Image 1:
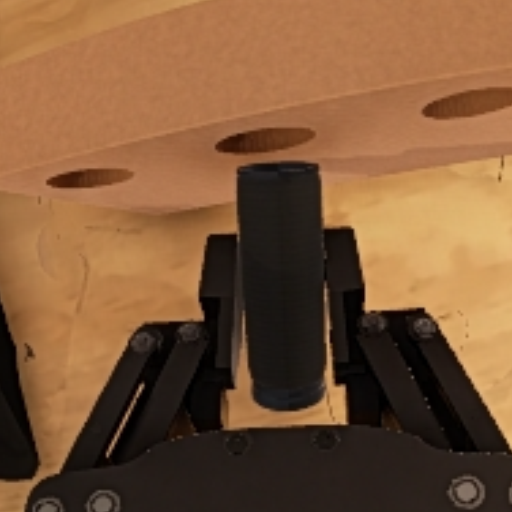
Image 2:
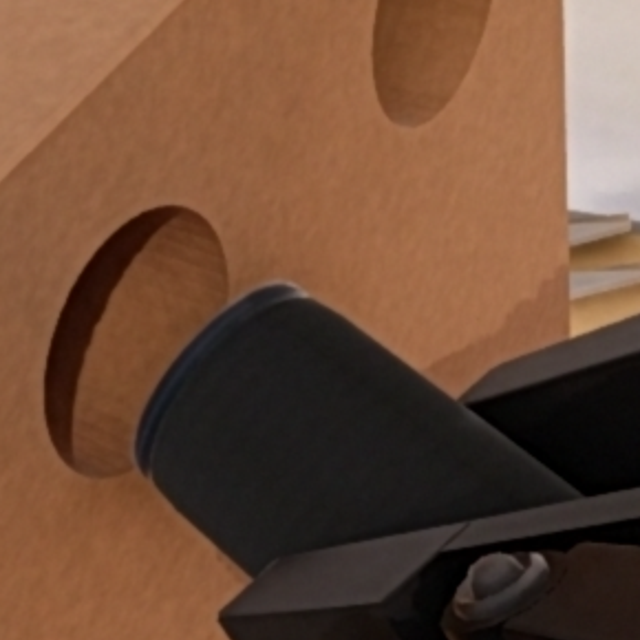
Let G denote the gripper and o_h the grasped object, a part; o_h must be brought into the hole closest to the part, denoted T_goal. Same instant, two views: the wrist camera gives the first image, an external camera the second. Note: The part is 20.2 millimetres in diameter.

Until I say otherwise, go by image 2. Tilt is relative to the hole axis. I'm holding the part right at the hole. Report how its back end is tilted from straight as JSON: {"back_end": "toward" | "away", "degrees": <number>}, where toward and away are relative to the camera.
{"back_end": "away", "degrees": 9}
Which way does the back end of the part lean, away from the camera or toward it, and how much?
Away from the camera, 9 degrees.
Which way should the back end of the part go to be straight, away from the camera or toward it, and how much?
Toward the camera, 9 degrees.
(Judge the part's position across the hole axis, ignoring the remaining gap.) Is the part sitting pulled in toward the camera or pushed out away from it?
Pushed out away from the camera, 3 mm.
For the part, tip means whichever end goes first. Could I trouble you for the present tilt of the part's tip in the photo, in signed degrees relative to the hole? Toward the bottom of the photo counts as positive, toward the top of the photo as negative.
-16°
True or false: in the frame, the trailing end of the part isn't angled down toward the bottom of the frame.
False
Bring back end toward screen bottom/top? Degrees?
Toward screen top, 16°
